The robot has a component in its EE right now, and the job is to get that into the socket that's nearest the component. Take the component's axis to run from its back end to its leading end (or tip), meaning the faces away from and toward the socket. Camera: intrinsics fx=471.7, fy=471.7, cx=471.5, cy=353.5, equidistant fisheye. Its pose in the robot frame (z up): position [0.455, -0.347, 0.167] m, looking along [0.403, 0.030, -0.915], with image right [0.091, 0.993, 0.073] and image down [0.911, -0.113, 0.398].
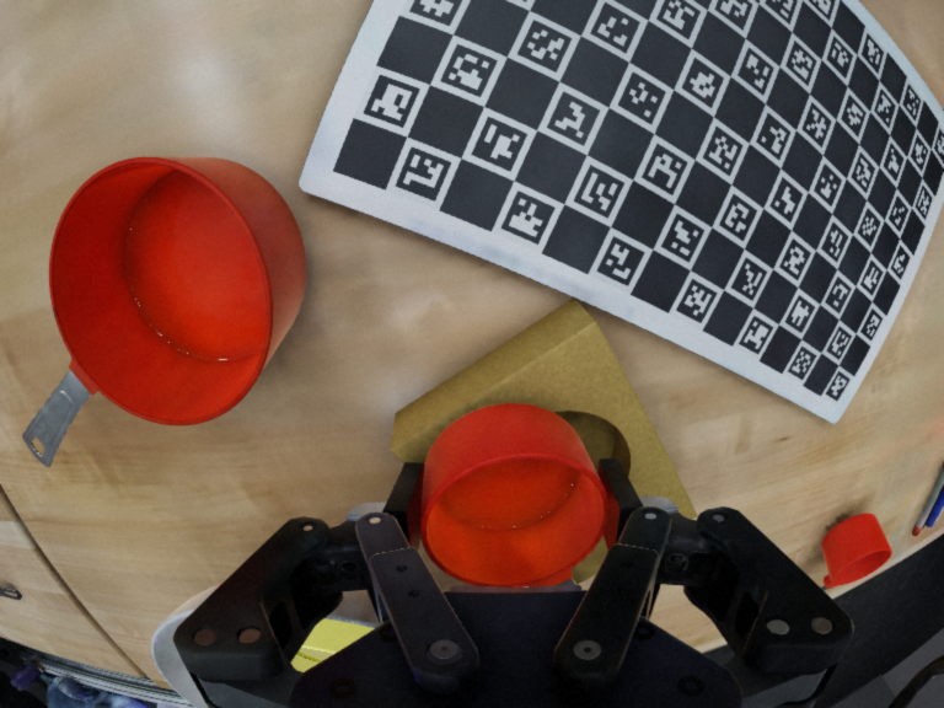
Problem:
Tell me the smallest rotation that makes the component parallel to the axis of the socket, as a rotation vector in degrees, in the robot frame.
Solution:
[0, 0, 0]
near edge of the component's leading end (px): (483, 405)
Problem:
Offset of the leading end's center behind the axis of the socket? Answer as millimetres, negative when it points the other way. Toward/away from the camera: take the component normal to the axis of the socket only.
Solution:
-13.8
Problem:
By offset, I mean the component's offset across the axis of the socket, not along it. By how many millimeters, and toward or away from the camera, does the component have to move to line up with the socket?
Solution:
13.8 mm away from the camera.
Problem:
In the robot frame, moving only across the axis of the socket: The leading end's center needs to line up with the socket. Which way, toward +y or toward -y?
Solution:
+y
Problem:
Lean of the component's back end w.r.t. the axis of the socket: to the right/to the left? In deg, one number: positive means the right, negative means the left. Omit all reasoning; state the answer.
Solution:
0
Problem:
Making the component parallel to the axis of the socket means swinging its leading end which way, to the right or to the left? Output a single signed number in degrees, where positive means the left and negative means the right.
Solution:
0
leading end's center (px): (504, 469)
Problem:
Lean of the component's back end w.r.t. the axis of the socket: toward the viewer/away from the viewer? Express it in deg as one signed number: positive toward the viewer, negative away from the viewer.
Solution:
0
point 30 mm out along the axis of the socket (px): (574, 531)
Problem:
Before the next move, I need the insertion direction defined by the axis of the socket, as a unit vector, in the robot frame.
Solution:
[0.00, 0.00, -1.00]
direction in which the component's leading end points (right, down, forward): [-0.07, -0.40, 0.91]
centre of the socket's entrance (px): (556, 479)
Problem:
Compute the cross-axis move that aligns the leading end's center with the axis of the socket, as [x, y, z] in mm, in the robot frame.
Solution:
[10.1, 20.5, 0.0]
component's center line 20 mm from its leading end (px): (512, 504)
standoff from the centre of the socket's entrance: 2.0 mm
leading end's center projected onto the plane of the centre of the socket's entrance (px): (504, 466)
